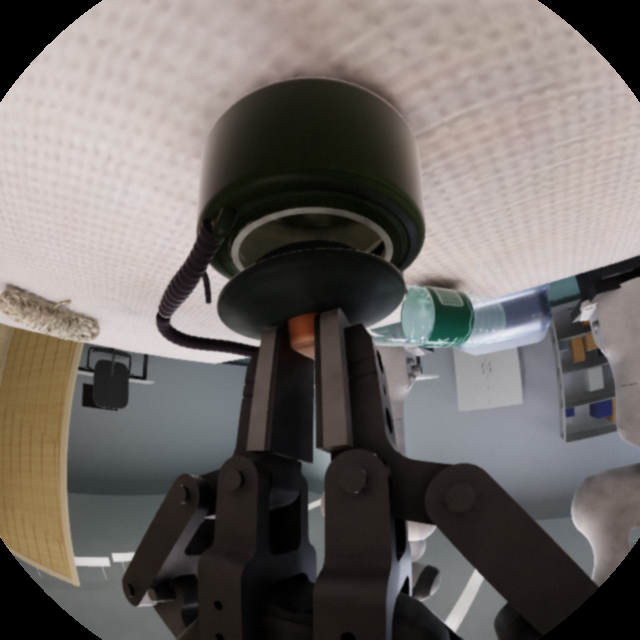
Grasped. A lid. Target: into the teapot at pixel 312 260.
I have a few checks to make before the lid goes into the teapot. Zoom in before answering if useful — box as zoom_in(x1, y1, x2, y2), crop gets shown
zoom_in(190, 90, 480, 380)
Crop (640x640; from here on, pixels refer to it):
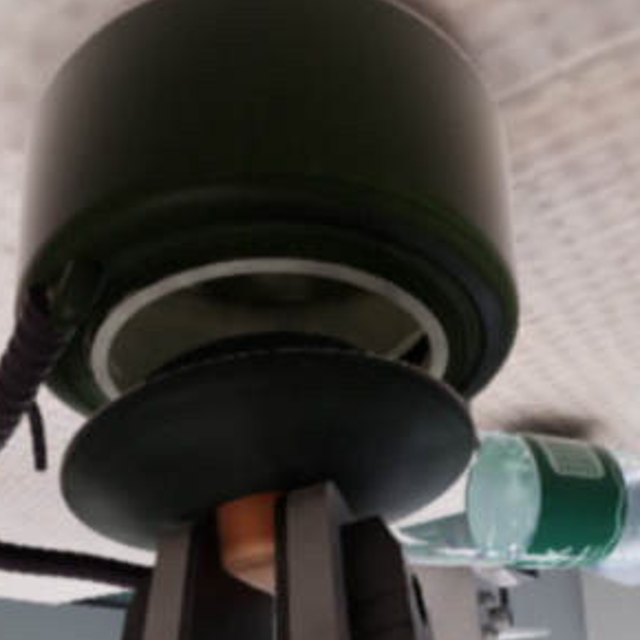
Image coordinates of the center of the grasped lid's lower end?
[262, 414]
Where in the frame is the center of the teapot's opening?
[270, 376]
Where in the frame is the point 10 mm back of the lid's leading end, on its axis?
[269, 471]
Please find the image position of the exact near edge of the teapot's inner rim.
[270, 272]
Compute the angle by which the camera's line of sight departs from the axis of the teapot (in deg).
60.3
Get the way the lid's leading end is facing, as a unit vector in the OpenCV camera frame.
[-0.13, -0.92, 0.37]
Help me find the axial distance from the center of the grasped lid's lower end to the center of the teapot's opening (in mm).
8.4
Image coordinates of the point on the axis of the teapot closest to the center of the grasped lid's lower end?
[270, 421]
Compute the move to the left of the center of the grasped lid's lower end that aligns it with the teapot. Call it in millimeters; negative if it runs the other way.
-1.4
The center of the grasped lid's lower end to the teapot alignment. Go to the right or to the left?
right
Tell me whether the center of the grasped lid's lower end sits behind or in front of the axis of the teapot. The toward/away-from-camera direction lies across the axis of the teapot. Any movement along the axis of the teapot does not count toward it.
in front
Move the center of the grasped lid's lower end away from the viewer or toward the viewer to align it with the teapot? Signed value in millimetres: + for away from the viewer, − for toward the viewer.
2.4
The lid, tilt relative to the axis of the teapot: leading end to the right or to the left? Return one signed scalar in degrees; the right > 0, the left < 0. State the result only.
-5.8
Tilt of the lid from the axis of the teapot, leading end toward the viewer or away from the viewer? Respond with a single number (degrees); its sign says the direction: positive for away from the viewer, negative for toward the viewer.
5.3
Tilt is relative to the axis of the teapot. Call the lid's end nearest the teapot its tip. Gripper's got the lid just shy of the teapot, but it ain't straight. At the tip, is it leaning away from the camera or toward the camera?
Away
